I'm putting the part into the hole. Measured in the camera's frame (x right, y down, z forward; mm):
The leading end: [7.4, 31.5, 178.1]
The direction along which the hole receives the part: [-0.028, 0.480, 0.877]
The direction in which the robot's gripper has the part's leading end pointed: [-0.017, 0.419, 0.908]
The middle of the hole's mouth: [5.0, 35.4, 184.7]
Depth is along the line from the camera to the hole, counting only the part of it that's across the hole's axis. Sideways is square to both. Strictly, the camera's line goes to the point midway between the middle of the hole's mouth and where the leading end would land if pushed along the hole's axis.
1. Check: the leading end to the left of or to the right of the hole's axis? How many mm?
Right, 2 mm
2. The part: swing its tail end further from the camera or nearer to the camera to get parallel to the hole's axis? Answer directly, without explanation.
Further
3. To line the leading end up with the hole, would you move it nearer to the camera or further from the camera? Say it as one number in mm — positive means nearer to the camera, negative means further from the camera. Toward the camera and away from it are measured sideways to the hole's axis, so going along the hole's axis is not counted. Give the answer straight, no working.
+1
